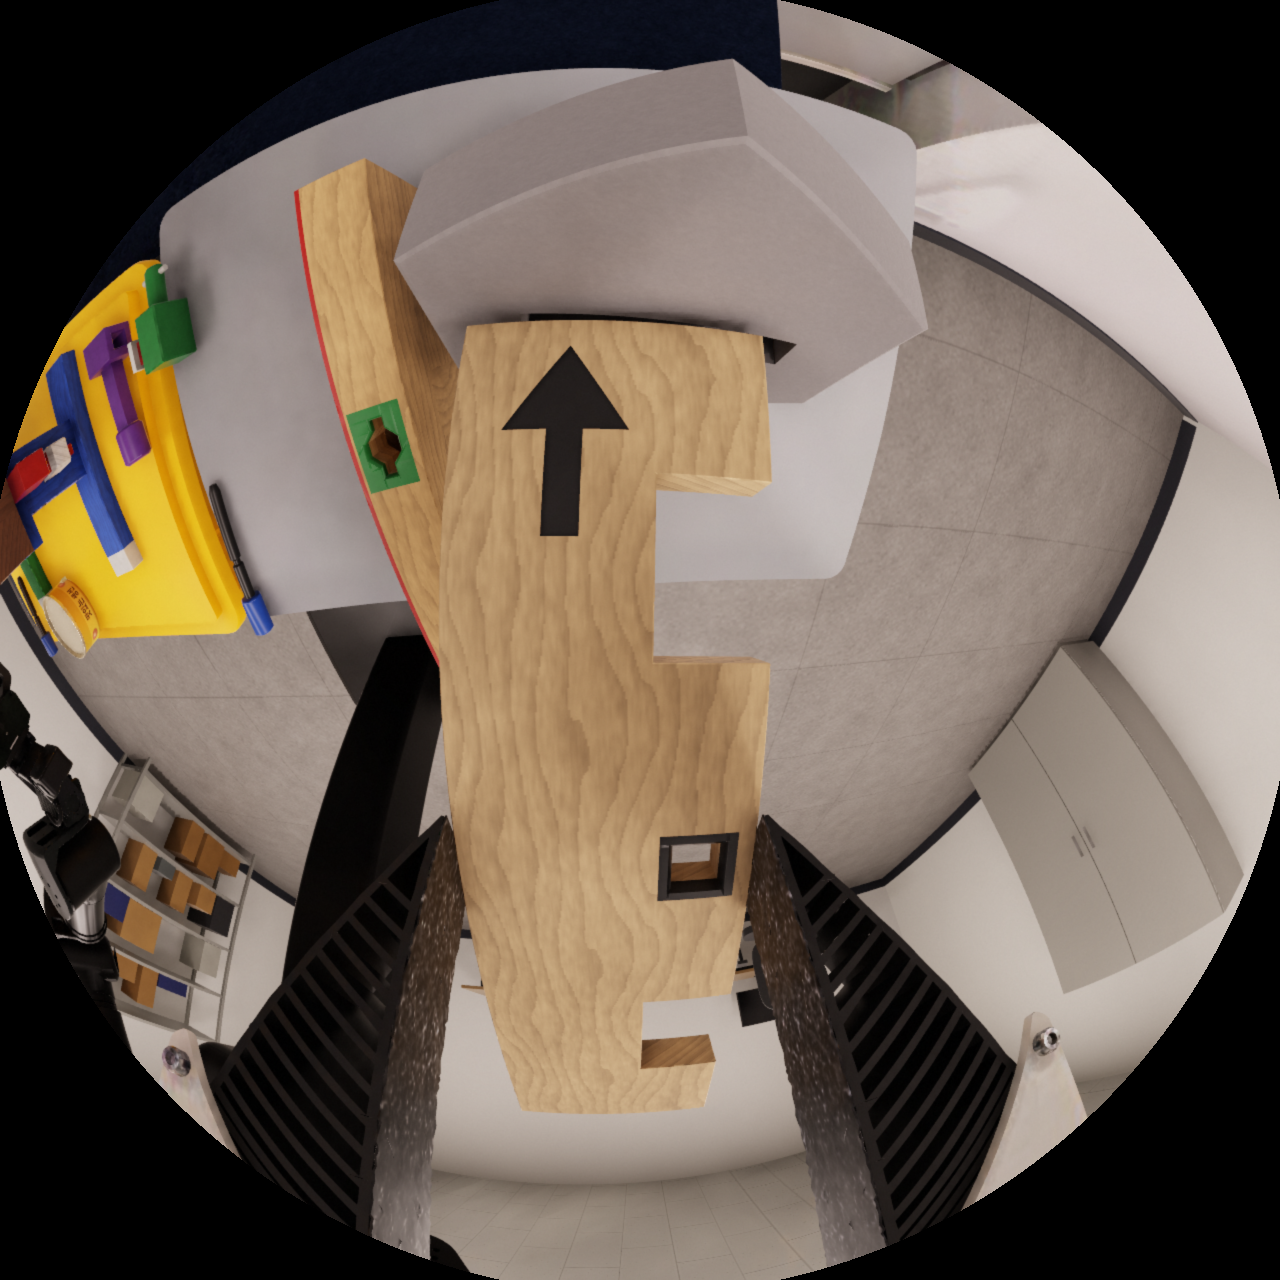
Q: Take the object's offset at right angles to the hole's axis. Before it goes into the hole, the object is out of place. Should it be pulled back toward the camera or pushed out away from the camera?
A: Pushed out
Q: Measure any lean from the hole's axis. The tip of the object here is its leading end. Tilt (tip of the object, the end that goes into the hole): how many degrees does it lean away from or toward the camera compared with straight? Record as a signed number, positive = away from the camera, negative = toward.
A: 6°
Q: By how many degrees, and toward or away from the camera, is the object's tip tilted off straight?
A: 6 degrees, away from the camera.
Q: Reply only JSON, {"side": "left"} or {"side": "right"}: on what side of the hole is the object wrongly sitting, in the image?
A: {"side": "left"}
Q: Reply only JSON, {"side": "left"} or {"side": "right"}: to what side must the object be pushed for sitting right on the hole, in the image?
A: {"side": "right"}
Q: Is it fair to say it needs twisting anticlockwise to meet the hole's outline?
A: No
